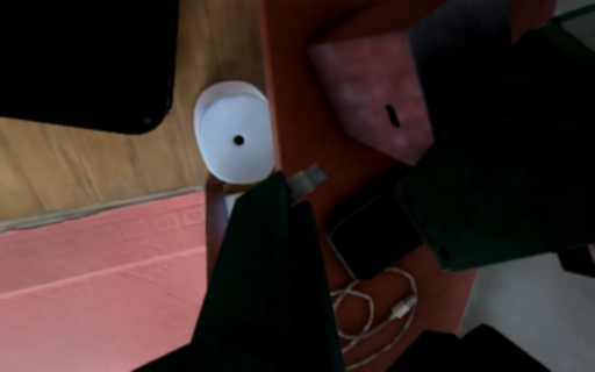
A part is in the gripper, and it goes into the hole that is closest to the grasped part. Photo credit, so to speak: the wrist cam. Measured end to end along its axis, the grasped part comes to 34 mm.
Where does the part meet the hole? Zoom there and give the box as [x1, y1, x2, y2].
[250, 50, 430, 230]
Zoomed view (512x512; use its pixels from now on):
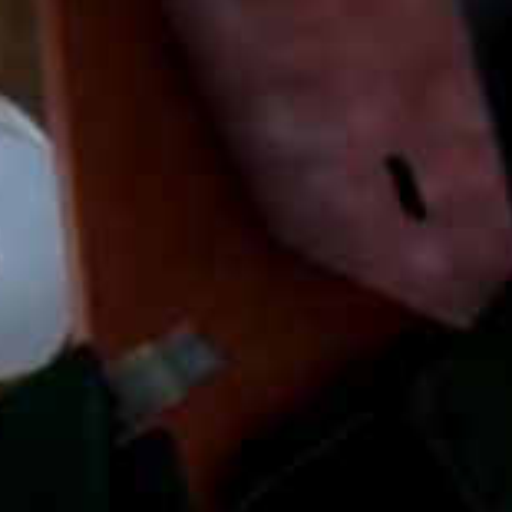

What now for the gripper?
Tilt the part's back end 13 deg towards the camera, pivoting on its leading end. Shift the part 2 mm up in the image and 5 mm away from the camera. Then slide it straight in.
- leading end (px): (205, 340)
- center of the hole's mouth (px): (406, 188)
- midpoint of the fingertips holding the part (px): (70, 437)

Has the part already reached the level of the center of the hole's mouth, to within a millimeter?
no
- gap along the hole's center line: 40 mm
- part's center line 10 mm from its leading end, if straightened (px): (148, 379)
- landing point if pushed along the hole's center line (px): (424, 189)
